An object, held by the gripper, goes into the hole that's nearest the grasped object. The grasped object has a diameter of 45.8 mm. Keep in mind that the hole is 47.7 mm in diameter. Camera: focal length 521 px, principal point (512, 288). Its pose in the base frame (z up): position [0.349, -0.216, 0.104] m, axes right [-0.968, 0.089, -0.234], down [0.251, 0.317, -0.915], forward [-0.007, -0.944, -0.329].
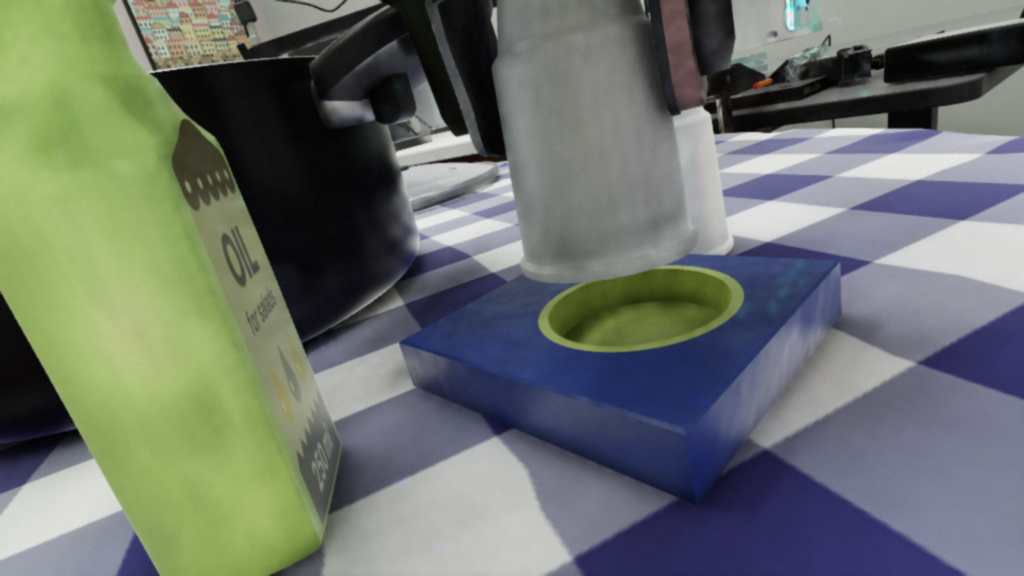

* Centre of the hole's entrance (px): (635, 302)
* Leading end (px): (607, 253)
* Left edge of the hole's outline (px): (548, 316)
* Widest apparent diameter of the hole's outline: 185 px
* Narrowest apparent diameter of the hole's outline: 73 px
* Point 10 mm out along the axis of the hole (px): (629, 267)
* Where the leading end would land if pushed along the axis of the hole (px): (616, 304)

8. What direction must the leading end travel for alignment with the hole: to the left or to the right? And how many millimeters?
Right, 5.0 mm

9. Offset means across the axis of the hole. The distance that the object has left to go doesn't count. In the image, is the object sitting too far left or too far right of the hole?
Left

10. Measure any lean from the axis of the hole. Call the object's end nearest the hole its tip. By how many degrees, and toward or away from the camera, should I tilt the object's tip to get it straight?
3 degrees, away from the camera.

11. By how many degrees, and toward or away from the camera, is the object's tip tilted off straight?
3 degrees, toward the camera.

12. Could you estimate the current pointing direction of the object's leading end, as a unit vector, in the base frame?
[0.02, 0.05, -1.00]

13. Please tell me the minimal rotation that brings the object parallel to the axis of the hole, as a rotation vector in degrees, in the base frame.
[-3, 1, 0]

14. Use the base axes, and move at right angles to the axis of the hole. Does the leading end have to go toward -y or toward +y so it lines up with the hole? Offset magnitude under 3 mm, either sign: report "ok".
ok

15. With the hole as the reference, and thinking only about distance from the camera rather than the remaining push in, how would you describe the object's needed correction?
Closer to the camera

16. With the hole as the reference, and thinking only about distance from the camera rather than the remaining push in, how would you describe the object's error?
Further from the camera than the target

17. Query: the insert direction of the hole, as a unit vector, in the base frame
[0.00, 0.00, -1.00]
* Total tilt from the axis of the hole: 3°
